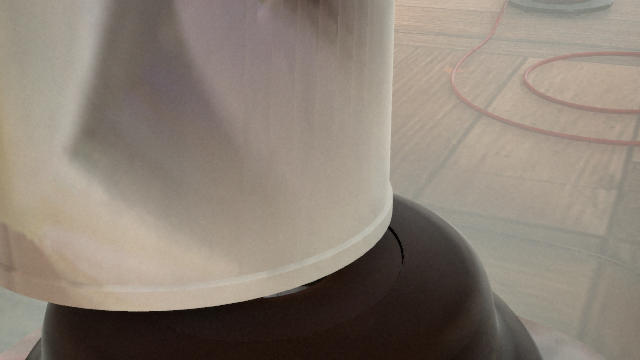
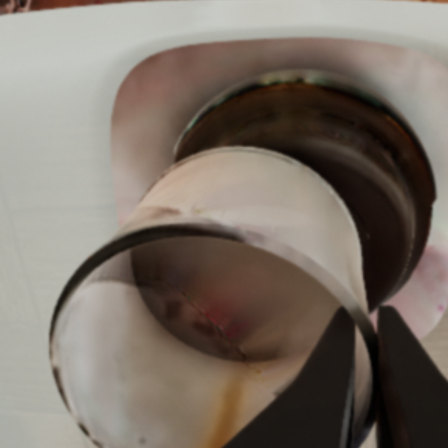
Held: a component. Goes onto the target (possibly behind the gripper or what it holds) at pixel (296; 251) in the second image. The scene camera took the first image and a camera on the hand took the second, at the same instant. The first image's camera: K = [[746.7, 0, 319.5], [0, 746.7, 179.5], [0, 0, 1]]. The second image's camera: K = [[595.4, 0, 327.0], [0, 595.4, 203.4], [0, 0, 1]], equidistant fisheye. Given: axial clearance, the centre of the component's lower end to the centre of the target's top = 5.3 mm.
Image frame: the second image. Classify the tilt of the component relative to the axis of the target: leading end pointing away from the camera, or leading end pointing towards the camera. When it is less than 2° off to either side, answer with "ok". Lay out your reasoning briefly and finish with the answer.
If it were straight, the component would be seen about 31° from end-on
It's seen about 26° from end-on
Its back end leans 31 - 26 = 5° towards the camera, so its leading end points away from the camera
=> away
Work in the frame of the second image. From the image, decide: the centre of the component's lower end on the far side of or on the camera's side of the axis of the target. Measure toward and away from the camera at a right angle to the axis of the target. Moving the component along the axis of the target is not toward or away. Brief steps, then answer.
The second image: leading end at [242, 262], target at [296, 251]
The first image: leading end at [186, 203], target at [268, 250]
Let g be the gap along the axis, d the offset away from the second image's camera, and s the offset to the right in the second image
s ≈ -13.9 mm
In the second image it looks 3.8 mm out along the axis: 0.48 g + 0.87 d + 0.08 s = 3.8
In the first image it looks 8.4 mm out along the axis: 0.86 g - 0.37 d - 0.35 s = 8.4
Solving: g = 5.3 mm, d = 2.7 mm
=> far side
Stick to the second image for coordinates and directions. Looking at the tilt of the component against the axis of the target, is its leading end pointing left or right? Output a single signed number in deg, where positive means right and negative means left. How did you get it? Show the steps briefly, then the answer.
Leading end at [242, 262]
50 mm back along its center line: [213, 371]
If it were straight, that would be at [217, 388]
The difference has a component of 4.6 px left
At about 5.15 px/mm, that's 4.6 / 5.15 = 0.9 mm
Its back end leans asin(0.9 / 50) = 1° that way, so its leading end points right
=> 1
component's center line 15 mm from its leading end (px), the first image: [179, 109]
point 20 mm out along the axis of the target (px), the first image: [258, 125]
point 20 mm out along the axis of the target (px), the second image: [293, 290]
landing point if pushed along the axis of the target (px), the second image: [244, 252]
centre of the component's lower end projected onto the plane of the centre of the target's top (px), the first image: [190, 233]
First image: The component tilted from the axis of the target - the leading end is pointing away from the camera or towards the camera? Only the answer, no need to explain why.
towards
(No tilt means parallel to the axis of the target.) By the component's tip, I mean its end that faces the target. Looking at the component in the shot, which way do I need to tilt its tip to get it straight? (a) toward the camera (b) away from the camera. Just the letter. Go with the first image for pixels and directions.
b
